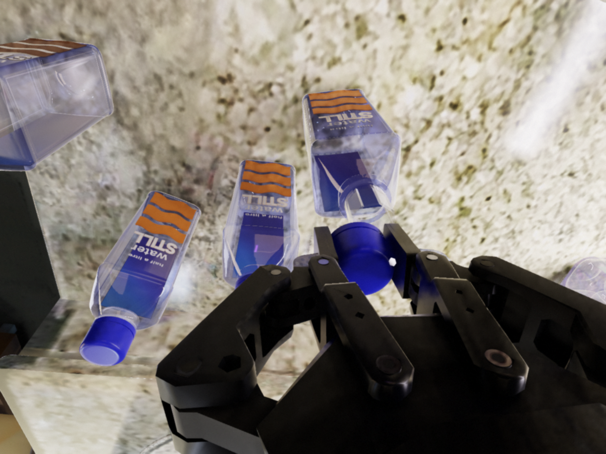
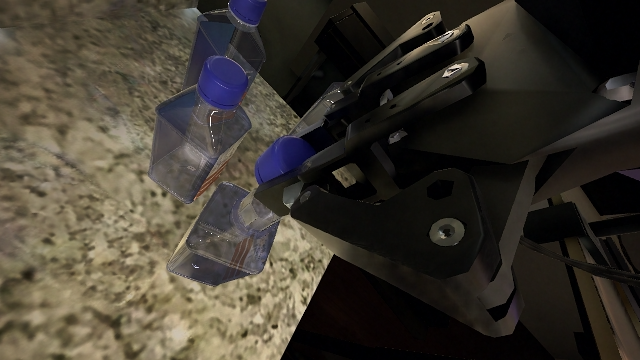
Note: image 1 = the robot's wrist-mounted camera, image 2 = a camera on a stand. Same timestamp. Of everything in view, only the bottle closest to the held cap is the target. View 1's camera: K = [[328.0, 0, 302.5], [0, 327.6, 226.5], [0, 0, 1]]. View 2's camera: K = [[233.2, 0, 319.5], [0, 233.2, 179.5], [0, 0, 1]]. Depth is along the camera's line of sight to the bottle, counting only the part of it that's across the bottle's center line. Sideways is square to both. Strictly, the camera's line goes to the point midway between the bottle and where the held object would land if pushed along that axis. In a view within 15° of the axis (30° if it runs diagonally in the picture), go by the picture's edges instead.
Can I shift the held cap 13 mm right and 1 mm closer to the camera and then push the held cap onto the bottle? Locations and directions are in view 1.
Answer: Yes. It's already straight, so go ahead.
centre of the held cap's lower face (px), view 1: (355,246)
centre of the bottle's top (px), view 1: (372,222)
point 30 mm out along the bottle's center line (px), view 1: (386,257)
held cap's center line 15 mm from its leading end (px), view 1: (360,265)
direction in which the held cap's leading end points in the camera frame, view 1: [-0.04, -0.55, 0.83]
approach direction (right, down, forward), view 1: [-0.05, -0.58, 0.81]
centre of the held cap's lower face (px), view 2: (279,175)
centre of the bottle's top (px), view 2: (269,203)
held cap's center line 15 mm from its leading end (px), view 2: (292,164)
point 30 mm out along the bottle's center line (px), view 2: (293,184)
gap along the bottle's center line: 14 mm
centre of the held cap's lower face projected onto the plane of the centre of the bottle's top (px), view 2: (269,184)
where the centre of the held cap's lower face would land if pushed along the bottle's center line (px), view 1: (350,231)
